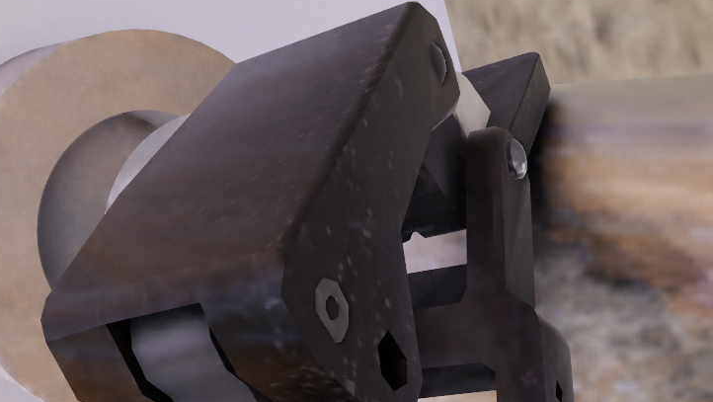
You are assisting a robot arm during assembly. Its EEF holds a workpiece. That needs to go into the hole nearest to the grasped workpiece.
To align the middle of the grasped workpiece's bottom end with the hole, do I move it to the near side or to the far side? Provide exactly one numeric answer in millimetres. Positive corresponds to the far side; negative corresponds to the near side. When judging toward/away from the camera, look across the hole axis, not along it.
-4
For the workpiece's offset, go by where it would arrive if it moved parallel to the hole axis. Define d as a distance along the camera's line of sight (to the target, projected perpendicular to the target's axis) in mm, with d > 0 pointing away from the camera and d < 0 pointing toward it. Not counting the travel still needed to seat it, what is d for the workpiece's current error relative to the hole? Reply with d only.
4
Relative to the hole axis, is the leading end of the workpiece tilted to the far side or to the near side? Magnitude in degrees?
0°
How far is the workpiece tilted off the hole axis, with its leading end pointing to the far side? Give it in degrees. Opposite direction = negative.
0
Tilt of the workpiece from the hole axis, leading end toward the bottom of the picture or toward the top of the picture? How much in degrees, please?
up, 1°
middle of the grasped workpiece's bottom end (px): (213, 232)
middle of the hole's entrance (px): (148, 227)
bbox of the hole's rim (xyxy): [37, 110, 247, 343]
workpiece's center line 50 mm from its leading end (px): (312, 250)
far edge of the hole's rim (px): (246, 241)
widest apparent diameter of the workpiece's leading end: 244 px
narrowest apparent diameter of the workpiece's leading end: 211 px
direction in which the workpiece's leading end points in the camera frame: [-0.48, -0.06, 0.87]
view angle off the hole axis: 27°
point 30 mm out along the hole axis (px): (193, 234)
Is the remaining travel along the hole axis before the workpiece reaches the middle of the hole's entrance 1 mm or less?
no
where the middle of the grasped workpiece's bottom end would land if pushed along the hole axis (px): (159, 225)
